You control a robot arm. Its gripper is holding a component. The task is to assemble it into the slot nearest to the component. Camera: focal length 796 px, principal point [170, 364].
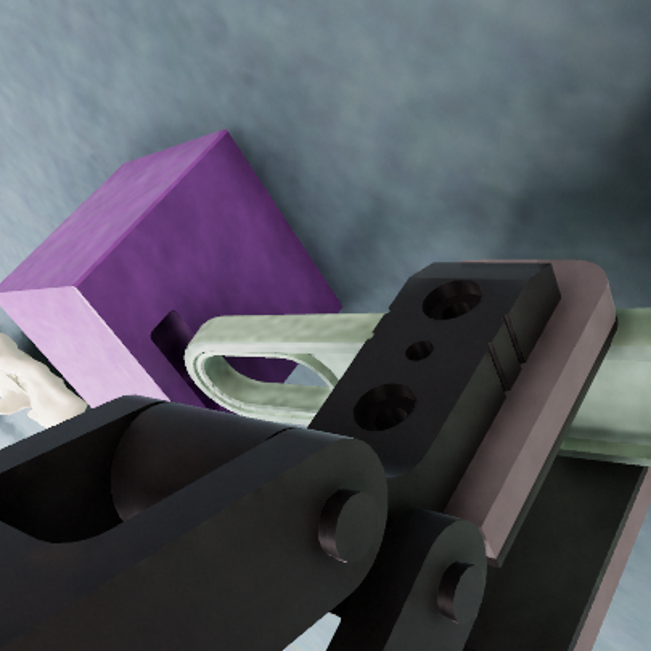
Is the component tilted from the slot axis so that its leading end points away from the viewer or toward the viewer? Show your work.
Leading end at [199, 366]
50 mm back along its center line: [463, 381]
If it were straight, that would be at [420, 383]
The difference has a component of 49.8 px away from the viewer
At about 4.79 px/mm, that's 49.8 / 4.79 = 10.4 mm
Its tail end leans asin(10.4 / 50) = 12° that way, so its leading end points toward the viewer
Final answer: Toward
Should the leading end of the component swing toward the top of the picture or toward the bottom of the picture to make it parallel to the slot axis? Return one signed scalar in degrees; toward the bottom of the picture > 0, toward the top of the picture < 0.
-1
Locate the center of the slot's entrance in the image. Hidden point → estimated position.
[194, 363]
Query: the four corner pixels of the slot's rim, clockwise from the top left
[173, 307], [237, 389], [214, 418], [148, 335]
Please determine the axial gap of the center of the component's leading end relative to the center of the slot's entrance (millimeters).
1.4 mm
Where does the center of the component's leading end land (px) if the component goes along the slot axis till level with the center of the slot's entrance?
[195, 366]
